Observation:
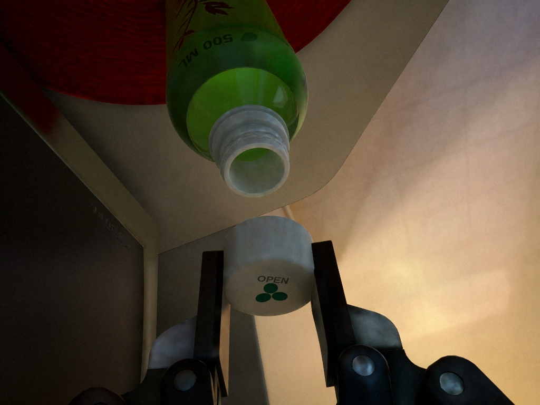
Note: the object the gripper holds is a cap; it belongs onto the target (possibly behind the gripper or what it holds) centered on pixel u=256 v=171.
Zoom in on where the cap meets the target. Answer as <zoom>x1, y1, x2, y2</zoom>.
<zoom>140, 130, 370, 360</zoom>
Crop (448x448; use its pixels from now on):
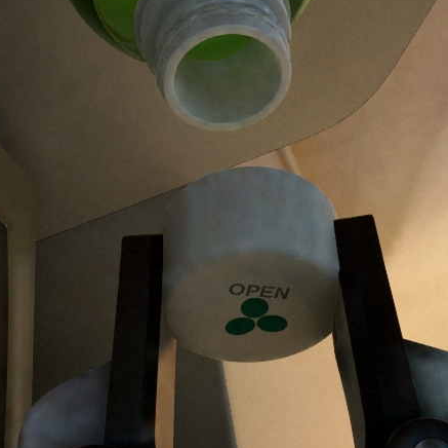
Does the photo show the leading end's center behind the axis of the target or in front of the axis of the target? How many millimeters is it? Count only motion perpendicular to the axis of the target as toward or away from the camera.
Behind, 7.4 mm
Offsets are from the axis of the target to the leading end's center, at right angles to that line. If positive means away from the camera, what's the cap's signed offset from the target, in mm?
+7.4 mm
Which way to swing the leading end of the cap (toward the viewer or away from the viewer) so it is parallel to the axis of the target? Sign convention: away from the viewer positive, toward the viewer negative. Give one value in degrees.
1
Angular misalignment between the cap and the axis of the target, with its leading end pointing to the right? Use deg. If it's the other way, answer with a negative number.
7
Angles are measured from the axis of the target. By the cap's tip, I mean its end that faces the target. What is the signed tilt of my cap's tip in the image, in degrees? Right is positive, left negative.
7°
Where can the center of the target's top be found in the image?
[227, 80]
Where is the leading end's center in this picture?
[248, 227]
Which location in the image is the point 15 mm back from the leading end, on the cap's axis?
[253, 298]
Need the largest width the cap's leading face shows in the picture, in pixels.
178 px
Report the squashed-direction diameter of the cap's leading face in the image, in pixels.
120 px
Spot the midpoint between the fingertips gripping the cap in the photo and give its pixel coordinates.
[250, 264]
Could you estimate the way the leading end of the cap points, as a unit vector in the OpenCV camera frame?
[-0.06, -0.67, 0.74]
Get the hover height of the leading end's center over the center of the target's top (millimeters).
31.2 mm
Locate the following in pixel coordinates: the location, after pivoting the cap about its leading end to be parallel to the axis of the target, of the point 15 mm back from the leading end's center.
[264, 295]
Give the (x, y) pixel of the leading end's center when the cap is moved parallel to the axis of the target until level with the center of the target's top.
[221, 113]
